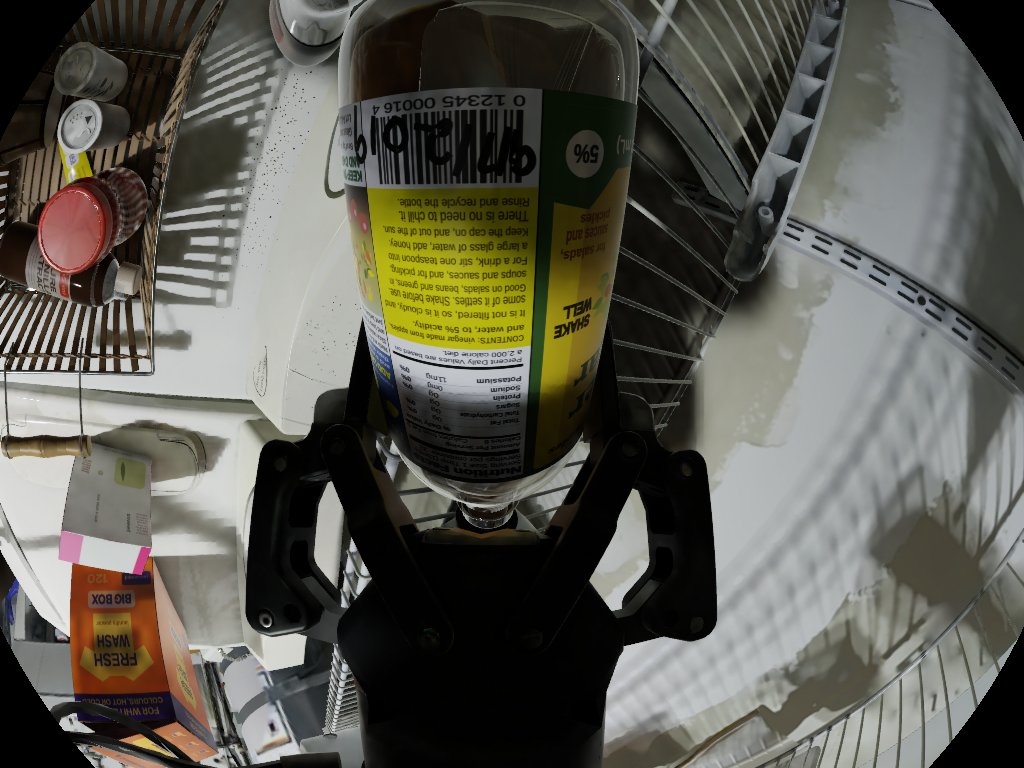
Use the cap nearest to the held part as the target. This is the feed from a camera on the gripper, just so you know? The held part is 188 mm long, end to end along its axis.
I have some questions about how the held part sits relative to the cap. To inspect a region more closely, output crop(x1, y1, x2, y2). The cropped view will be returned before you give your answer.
crop(380, 340, 610, 570)
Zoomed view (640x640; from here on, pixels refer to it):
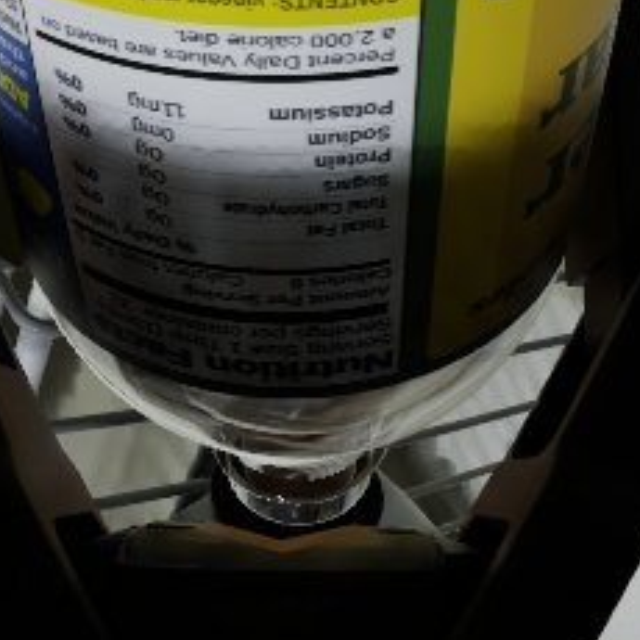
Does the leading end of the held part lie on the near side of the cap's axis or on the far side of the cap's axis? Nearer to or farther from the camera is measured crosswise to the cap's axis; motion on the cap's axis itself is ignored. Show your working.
Leading end at (299,466), cap at (297,490)
Gap along the axis ≈ 4.1 mm
Pushed straight in, it lands at (297,480)
Its miss has a component of 9.5 px to the far side
Scale that way ≈ 4.52 px/mm
Offset = 9.5 / 4.52 = 2.1 mm
=> far side
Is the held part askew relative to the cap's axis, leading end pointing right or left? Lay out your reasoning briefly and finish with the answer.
Leading end at (299,466)
50 mm back along its center line: (297,268)
If it were straight, that would be at (340,246)
The difference has a component of 37.2 px left
At about 7.25 px/mm, that's 37.2 / 7.25 = 5.1 mm
Its tail end leans asin(5.1 / 50) = 6° that way, so its leading end points right
=> right
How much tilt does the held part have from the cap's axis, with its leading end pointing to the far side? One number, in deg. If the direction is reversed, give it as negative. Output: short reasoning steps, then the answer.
If it were straight, the held part would be seen about 38° from end-on
It's seen about 32° from end-on
Its tail end leans 38 - 32 = 6° to the near side, so its leading end points to the far side
=> 6
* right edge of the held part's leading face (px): (371,475)
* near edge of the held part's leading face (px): (289,528)
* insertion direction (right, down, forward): [-0.15, 0.82, 0.55]
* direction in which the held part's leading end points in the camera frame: [-0.04, 0.77, 0.63]
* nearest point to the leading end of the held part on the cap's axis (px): (300,476)
